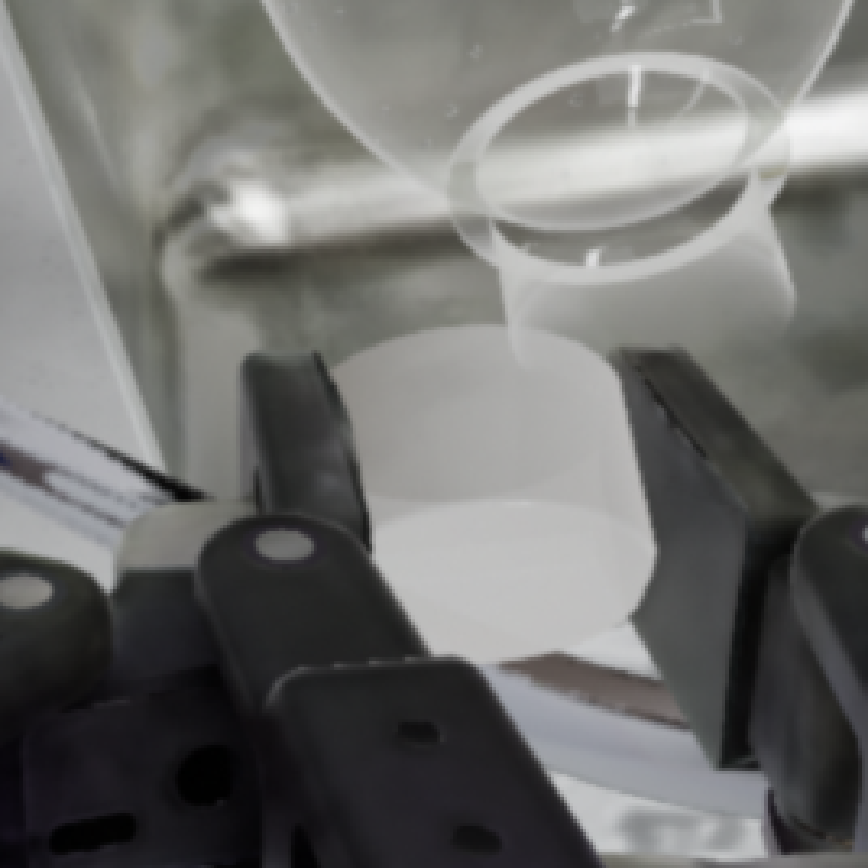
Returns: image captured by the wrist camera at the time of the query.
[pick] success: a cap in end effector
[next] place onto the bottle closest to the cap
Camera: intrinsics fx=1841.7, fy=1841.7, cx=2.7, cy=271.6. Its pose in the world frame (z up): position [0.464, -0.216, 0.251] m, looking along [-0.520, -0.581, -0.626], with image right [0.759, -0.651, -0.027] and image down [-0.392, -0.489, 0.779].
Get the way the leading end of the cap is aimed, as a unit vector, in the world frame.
[0.01, 0.01, -1.00]

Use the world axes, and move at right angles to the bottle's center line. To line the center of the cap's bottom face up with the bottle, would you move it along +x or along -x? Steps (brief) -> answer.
Move right ≈ 18.7 mm, along [0.93, -0.36, 0.00]
Move to the far side ≈ 3.9 mm, along [-0.36, -0.93, 0.00]
x: 18.7 × 0.93 + 3.9 × -0.36 = 16.0 mm
=> +x

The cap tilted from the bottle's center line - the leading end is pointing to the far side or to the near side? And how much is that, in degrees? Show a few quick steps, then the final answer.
Leading end at [457, 419]
10 mm back along its center line: [471, 513]
If it were straight, that would be at [471, 512]
The difference has a component of 1.0 px to the far side
At about 5.88 px/mm, that's 1.0 / 5.88 = 0.2 mm
Its back end leans asin(0.2 / 10) = 1° that way, so its leading end points to the near side
=> 1° to the near side

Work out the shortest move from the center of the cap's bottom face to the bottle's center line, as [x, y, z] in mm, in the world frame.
[16.0, -10.4, 0.0]
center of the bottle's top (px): [617, 185]
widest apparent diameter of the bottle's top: 349 px
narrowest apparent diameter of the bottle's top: 212 px
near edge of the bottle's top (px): [602, 72]
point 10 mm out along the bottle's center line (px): [636, 262]
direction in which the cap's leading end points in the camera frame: [0.03, -0.79, 0.61]
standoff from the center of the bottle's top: 27.1 mm
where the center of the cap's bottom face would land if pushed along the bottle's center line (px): [423, 197]
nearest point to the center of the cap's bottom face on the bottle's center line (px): [671, 408]
